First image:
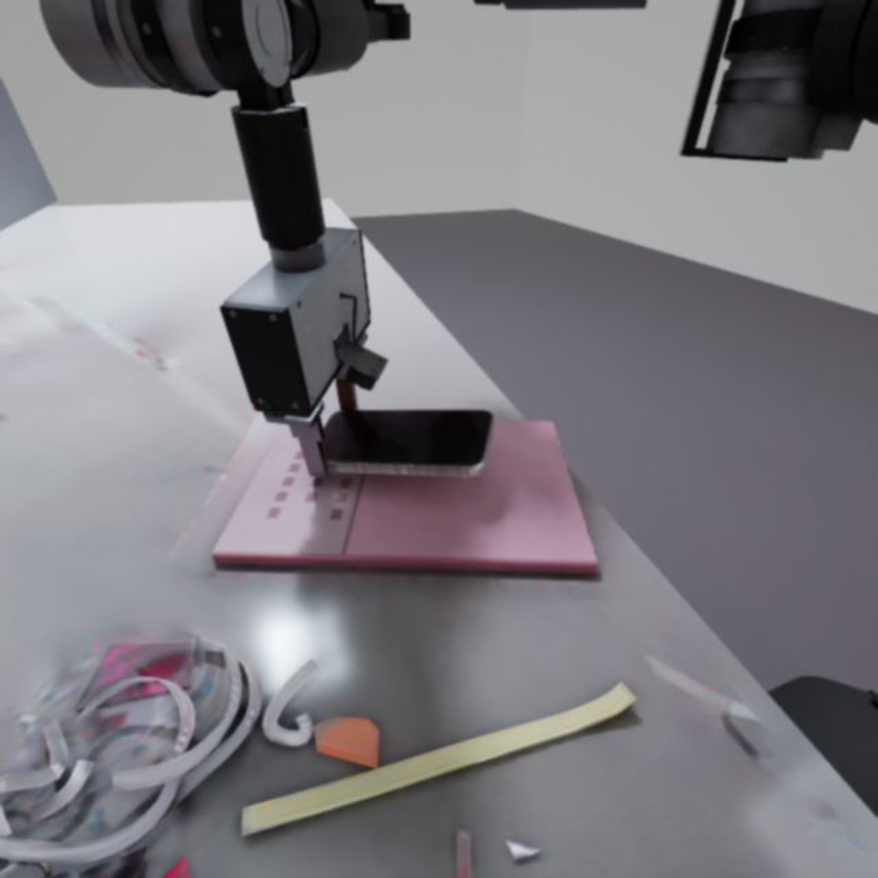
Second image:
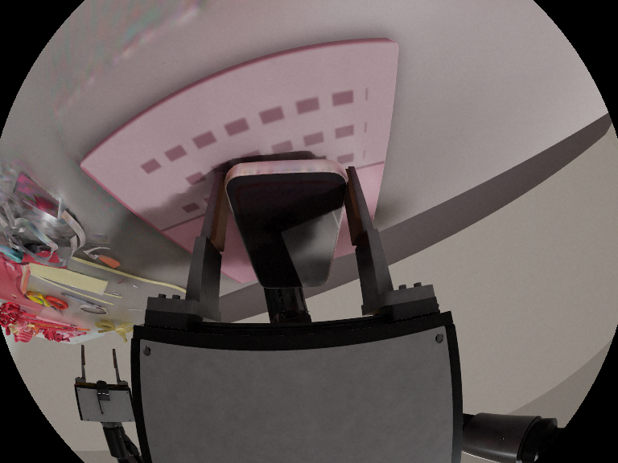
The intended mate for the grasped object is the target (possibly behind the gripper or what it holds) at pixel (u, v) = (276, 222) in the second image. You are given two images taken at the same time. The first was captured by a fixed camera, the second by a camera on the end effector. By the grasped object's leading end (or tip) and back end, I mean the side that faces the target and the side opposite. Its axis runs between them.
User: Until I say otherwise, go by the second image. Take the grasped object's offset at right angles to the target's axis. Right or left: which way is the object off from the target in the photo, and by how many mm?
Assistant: Right, 10 mm
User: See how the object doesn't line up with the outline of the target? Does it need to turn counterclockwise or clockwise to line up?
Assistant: counterclockwise
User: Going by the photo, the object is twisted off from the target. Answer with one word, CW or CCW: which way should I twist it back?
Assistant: CCW
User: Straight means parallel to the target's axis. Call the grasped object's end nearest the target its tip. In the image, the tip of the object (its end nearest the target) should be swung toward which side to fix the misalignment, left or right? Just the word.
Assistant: left
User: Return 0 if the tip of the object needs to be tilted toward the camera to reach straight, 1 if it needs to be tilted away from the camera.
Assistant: 0
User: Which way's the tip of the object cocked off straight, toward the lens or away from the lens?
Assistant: Away
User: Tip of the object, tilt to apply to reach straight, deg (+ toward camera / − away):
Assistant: 8°
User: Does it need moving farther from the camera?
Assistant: Yes.
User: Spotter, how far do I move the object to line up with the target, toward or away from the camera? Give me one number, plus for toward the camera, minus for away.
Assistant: -11 mm
